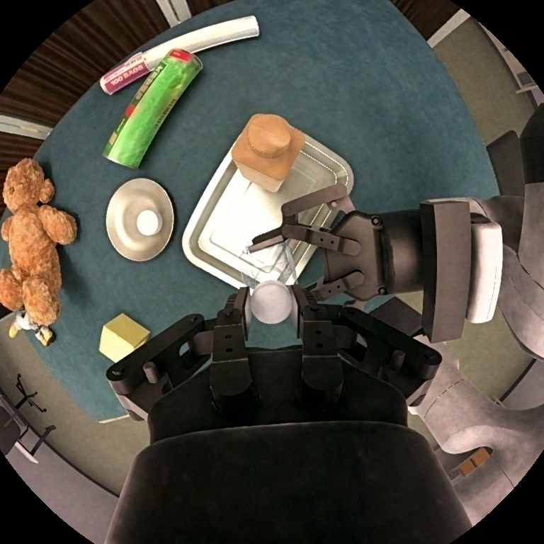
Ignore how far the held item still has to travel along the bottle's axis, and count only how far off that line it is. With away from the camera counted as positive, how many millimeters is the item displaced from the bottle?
8 mm
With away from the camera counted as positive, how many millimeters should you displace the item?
-8 mm
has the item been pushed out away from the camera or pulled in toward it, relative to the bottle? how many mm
pushed out away from the camera, 8 mm
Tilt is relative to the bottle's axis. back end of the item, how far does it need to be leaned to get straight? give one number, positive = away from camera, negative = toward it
+8°
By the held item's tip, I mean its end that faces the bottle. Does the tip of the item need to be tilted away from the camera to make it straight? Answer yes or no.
no
